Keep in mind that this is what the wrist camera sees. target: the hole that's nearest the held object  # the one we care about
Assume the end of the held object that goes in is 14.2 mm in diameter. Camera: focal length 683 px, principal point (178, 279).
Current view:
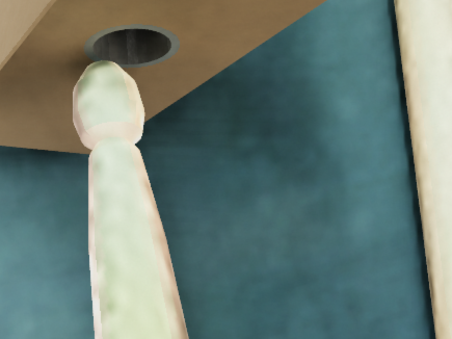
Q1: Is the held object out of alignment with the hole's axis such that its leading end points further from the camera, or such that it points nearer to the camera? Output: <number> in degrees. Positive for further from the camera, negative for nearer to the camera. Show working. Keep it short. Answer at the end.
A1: If it were straight, the held object would be seen about 66° from end-on
It's seen about 56° from end-on
Its tail end leans 66 - 56 = 10° nearer to the camera, so its leading end points further from the camera
Answer: 10

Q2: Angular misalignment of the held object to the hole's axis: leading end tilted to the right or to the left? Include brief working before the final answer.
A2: Leading end at (101, 63)
30 mm back along its center line: (121, 204)
If it were straight, that would be at (111, 213)
The difference has a component of 11.5 px to the right
At about 5.33 px/mm, that's 11.5 / 5.33 = 2.2 mm
Its tail end leans asin(2.2 / 30) = 4° that way, so its leading end points to the left
Answer: left

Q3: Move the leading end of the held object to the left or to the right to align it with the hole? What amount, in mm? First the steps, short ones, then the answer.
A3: Leading end at (101, 63), hole at (132, 47)
Gap along the axis ≈ 1.4 mm
Pushed straight in, it lands at (100, 56)
Its miss has a component of 32.0 px to the left
Scale that way ≈ 5.15 px/mm
Offset = 32.0 / 5.15 = 6.2 mm
Answer: 6.2 mm right

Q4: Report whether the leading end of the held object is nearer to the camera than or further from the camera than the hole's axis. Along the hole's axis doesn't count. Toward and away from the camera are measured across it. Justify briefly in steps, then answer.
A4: Leading end at (101, 63), hole at (132, 47)
Gap along the axis ≈ 1.4 mm
Pushed straight in, it lands at (100, 56)
Its miss has a component of 7.8 px further from the camera
Scale that way ≈ 2.29 px/mm
Offset = 7.8 / 2.29 = 3.4 mm
Answer: further
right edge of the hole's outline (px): (171, 45)
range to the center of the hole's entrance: 13.9 cm
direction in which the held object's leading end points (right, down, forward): [-0.16, -0.95, 0.27]
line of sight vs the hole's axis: 65 degrees
